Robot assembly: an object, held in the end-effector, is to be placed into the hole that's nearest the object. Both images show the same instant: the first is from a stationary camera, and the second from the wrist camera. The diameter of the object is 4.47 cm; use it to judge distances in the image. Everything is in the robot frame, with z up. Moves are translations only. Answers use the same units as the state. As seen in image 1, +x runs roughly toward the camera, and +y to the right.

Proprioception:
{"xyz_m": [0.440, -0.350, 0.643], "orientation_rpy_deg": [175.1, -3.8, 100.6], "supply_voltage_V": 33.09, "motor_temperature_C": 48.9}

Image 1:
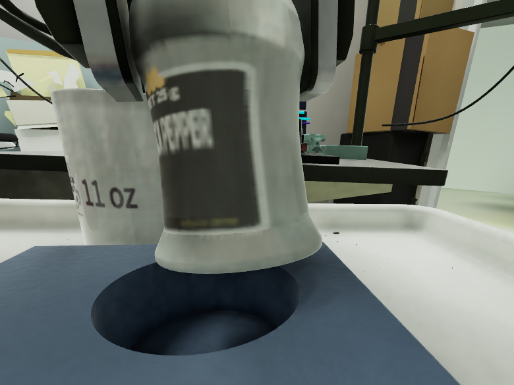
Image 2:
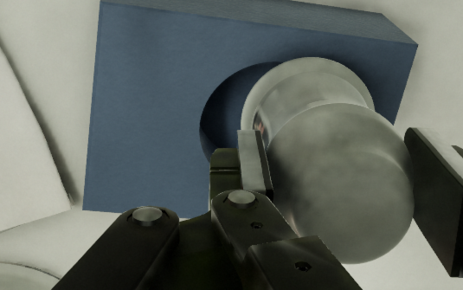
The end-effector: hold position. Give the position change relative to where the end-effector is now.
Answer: [0.000, 0.000, 0.000]
